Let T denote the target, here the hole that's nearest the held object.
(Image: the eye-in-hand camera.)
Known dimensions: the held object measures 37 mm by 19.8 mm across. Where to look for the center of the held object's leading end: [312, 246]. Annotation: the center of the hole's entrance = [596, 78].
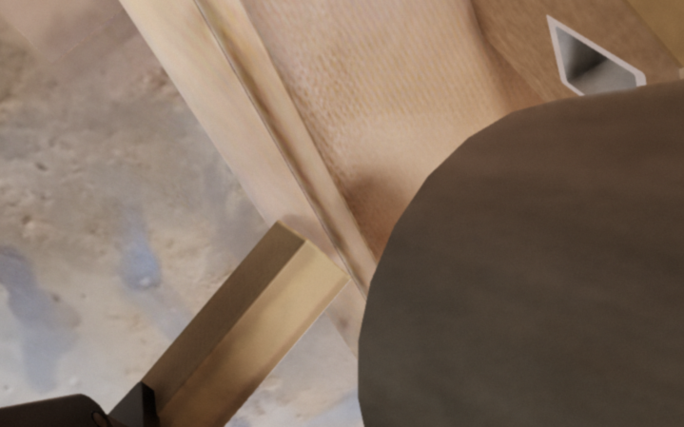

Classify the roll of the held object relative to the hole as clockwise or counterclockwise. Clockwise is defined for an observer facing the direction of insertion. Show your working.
Across its leading end, its midline runs from [291, 227] to [333, 264]
Matched to the hole, that would run from [295, 230] to [329, 261]
So it's rolled about 18° counterclockwise
Final answer: counterclockwise
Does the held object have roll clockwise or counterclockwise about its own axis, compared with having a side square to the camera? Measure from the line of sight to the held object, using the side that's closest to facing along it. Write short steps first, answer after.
Across its leading end, its midline runs from [291, 227] to [333, 264]
Square to the camera, that would run from [289, 227] to [335, 265]
So it's rolled about 21° clockwise
Final answer: clockwise
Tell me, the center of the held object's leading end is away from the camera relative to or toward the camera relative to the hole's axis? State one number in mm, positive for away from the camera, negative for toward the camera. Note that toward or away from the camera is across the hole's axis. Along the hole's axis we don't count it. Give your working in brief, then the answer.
Leading end at [312, 246], hole at [596, 78]
Gap along the axis ≈ 100.1 mm
Pushed straight in, it lands at [603, 78]
Its miss has a component of 5.9 px toward the camera
Scale that way ≈ 1.41 px/mm
Offset = 5.9 / 1.41 = 4.2 mm
Final answer: -4.2
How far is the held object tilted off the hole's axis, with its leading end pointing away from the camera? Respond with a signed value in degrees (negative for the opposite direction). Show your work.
If it were straight, the held object would be seen about 98° from end-on
It's seen about 88° from end-on
Its rear end leans 98 - 88 = 10° toward the camera, so its leading end points away from the camera
Final answer: 10
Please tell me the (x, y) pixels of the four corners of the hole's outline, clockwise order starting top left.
[554, 24], [635, 74], [642, 137], [567, 81]
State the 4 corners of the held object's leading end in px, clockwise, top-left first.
[277, 218], [307, 238], [353, 278], [316, 252]
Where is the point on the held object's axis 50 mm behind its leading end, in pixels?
[214, 360]
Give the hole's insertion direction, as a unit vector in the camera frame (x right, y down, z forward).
[0.85, -0.49, -0.20]
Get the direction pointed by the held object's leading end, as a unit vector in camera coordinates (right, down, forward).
[0.65, -0.76, -0.02]
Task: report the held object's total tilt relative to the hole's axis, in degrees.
22°
